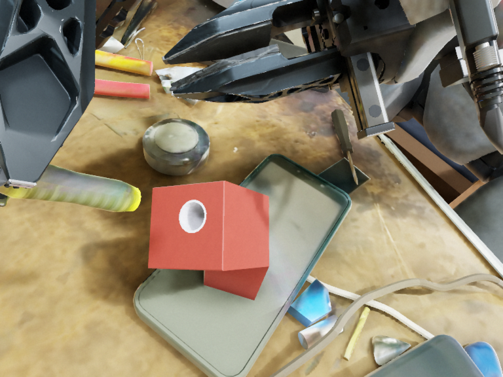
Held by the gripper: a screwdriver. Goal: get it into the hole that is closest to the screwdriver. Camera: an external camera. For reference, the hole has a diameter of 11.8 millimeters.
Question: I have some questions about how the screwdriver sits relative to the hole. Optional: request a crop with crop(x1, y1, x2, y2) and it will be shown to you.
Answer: crop(10, 90, 290, 370)
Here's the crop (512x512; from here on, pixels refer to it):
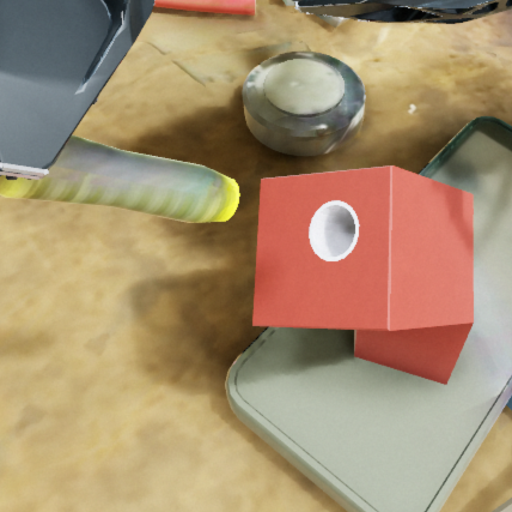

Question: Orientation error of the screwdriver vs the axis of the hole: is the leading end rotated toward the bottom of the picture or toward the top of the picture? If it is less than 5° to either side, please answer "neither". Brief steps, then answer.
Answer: Leading end at (226, 199)
20 mm back along its center line: (117, 178)
If it were straight, that would be at (130, 182)
The difference has a component of 2.1 px toward the top of the picture
At about 6.39 px/mm, that's 2.1 / 6.39 = 0.3 mm
Its back end leans asin(0.3 / 20) = 1° that way, so its leading end points toward the bottom of the picture
=> neither

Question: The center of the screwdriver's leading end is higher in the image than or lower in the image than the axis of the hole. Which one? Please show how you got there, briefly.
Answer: Leading end at (226, 199), hole at (333, 230)
Gap along the axis ≈ 31.5 mm
Pushed straight in, it lands at (329, 218)
Its miss has a component of 11.5 px toward the top of the picture
Scale that way ≈ 4.42 px/mm
Offset = 11.5 / 4.42 = 2.6 mm
=> Higher

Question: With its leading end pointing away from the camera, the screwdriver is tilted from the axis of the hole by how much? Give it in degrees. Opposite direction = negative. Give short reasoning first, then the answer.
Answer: Leading end at (226, 199)
20 mm back along its center line: (117, 178)
If it were straight, that would be at (130, 182)
The difference has a component of 15.8 px further from the camera
At about 4.14 px/mm, that's 15.8 / 4.14 = 3.8 mm
Its back end leans asin(3.8 / 20) = 11° that way, so its leading end points nearer to the camera
=> -11

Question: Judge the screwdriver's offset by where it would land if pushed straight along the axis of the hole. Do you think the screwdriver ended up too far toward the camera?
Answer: No

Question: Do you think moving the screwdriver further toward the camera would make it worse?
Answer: No
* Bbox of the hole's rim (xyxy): [312, 204, 355, 257]
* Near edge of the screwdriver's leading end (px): (239, 201)
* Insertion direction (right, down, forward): [0.44, 0.16, 0.88]
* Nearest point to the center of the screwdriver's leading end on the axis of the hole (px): (230, 215)
